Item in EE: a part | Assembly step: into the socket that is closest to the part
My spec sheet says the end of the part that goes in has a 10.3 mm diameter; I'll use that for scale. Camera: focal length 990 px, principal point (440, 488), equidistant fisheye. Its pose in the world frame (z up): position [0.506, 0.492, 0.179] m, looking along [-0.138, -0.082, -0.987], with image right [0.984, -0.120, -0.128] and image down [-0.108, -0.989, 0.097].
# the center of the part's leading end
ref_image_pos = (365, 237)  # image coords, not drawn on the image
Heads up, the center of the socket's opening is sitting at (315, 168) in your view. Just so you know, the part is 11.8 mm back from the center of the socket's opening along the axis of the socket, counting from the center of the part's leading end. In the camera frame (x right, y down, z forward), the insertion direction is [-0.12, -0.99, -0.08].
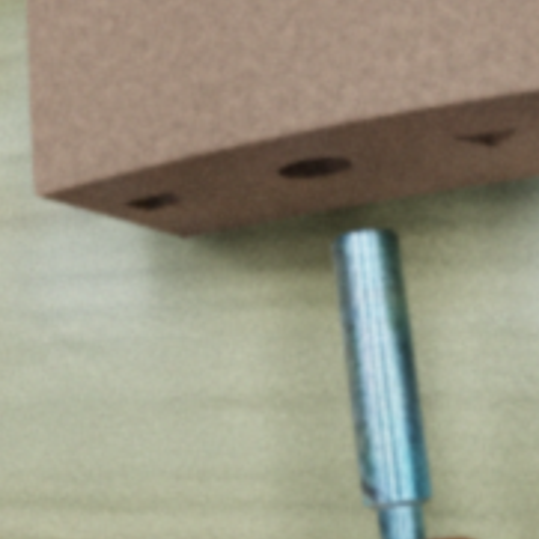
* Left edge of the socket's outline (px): (278, 173)
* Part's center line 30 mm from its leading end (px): (389, 433)
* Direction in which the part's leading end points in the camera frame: [-0.13, -0.99, 0.03]
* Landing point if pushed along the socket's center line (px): (356, 162)
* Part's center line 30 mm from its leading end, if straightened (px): (388, 434)

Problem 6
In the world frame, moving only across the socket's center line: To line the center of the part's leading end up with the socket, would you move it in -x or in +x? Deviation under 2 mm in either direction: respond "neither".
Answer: -x

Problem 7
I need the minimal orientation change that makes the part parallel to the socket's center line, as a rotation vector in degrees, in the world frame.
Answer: [6, 0, -1]

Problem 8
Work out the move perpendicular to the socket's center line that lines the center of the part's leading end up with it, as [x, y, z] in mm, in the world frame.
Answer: [-6.3, 0.0, 0.9]

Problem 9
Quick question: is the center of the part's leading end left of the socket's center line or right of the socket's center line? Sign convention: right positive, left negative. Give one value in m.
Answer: 0.0063

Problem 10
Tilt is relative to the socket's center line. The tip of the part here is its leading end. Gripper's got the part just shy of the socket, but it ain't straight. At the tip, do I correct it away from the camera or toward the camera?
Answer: Toward

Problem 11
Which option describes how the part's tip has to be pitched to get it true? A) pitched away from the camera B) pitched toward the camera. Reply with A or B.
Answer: B
